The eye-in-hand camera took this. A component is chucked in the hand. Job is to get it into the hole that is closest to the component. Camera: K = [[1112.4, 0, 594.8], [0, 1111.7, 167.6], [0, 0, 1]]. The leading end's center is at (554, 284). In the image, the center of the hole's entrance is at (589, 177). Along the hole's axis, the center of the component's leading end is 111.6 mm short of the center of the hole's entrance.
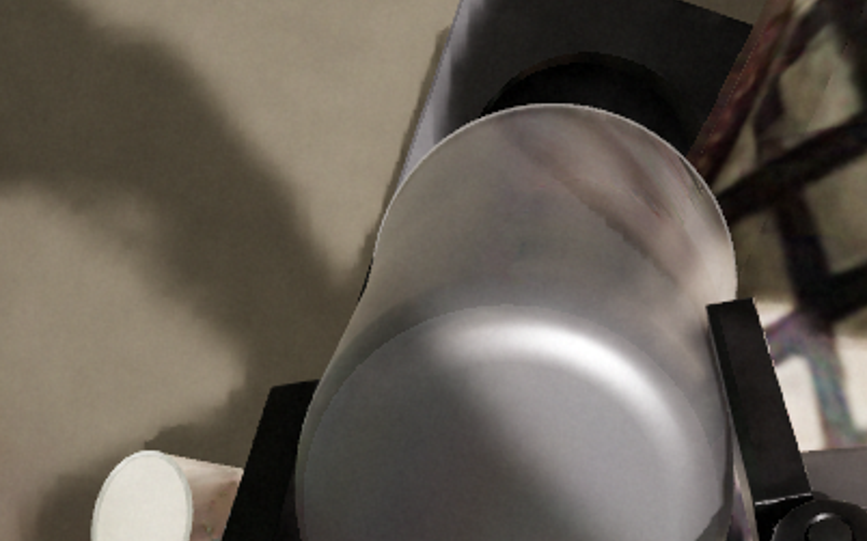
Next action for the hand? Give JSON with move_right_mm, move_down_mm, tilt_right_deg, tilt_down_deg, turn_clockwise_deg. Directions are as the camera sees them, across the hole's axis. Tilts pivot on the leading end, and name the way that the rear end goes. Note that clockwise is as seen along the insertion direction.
{"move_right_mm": 16.1, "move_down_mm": -22.3, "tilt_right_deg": 5, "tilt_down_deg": -8, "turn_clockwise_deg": 0}
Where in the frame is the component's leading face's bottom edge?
(555, 457)
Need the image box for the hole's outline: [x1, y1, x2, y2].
[463, 52, 712, 302]
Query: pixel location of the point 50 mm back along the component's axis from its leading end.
(540, 356)
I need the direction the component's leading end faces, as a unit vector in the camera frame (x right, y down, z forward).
[0.01, -0.14, 0.99]
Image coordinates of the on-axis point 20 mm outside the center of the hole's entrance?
(594, 177)
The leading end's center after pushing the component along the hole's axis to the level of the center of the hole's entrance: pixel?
(537, 248)
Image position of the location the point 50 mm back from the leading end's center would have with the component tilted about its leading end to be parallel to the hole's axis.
(568, 314)
